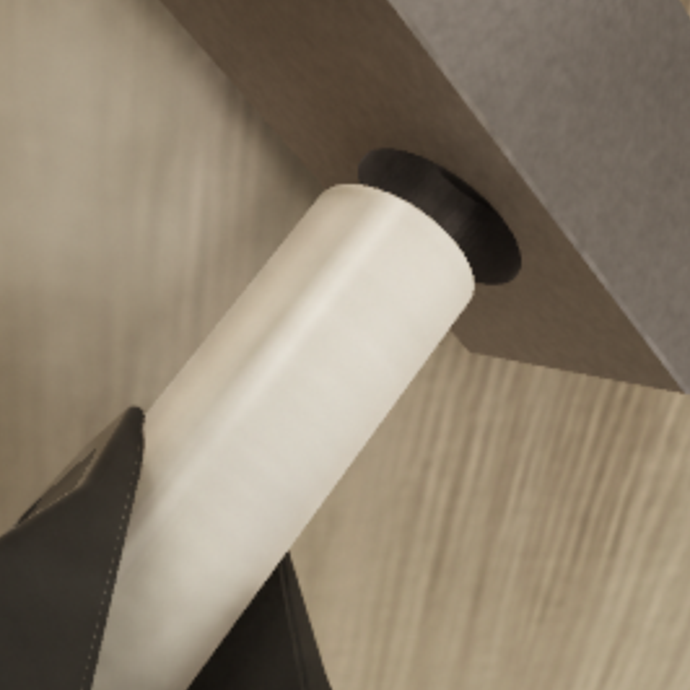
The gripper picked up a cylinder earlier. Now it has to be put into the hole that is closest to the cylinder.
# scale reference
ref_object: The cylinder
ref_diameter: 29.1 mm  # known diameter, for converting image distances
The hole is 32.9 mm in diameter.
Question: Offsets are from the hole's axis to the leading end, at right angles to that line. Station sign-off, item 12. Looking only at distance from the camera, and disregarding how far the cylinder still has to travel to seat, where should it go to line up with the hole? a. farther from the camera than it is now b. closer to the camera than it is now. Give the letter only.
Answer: a
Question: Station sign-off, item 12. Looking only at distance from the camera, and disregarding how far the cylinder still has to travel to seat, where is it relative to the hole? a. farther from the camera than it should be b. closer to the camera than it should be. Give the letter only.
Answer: b
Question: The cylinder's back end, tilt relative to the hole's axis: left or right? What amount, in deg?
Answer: 2.6° right
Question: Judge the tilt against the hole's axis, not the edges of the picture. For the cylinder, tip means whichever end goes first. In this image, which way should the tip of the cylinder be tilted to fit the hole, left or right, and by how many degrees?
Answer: Right, 2.6 degrees
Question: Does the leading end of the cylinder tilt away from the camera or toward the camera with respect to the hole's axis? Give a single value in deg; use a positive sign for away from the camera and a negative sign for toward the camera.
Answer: 6.9
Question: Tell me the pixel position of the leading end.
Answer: (391, 250)
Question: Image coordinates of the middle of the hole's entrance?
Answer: (435, 219)
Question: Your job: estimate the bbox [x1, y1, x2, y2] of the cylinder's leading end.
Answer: [316, 183, 474, 310]
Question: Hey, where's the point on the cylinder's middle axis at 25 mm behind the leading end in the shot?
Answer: (301, 368)
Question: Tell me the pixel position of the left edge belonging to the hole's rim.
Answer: (360, 160)
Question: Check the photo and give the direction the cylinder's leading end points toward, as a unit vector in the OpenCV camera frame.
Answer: [0.61, -0.77, 0.19]
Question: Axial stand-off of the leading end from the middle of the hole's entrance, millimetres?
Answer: 11.7 mm
